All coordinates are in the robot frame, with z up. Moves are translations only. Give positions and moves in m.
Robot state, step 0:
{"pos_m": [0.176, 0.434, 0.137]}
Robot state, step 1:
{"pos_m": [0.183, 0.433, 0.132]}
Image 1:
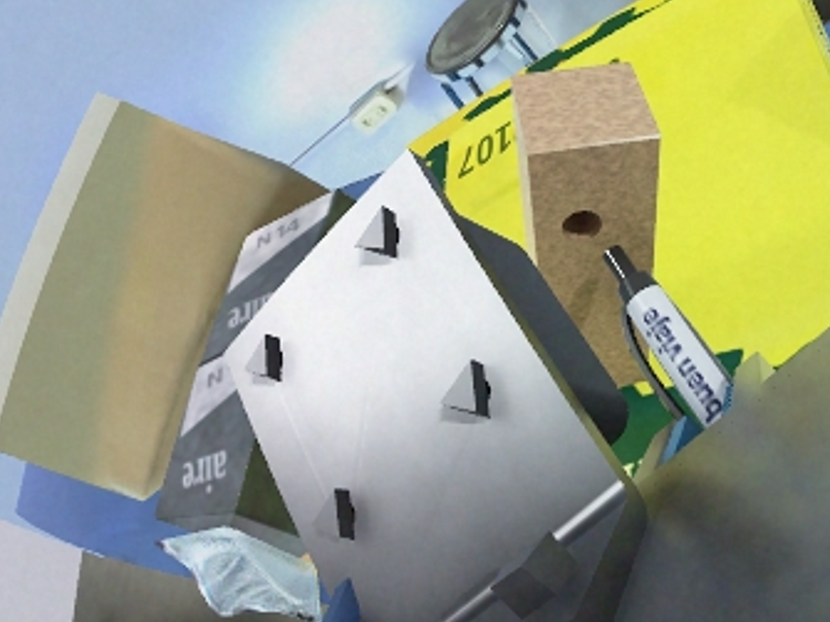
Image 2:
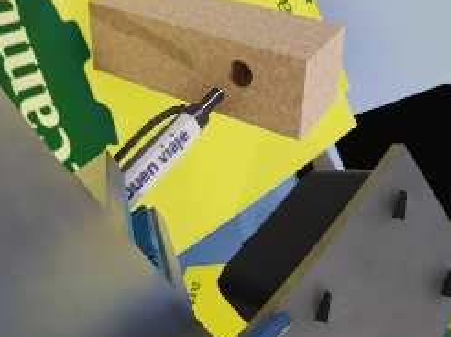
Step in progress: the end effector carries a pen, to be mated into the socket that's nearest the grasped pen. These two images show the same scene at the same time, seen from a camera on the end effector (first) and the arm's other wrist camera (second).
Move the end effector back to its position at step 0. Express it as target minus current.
[-0.007, 0.001, 0.005]
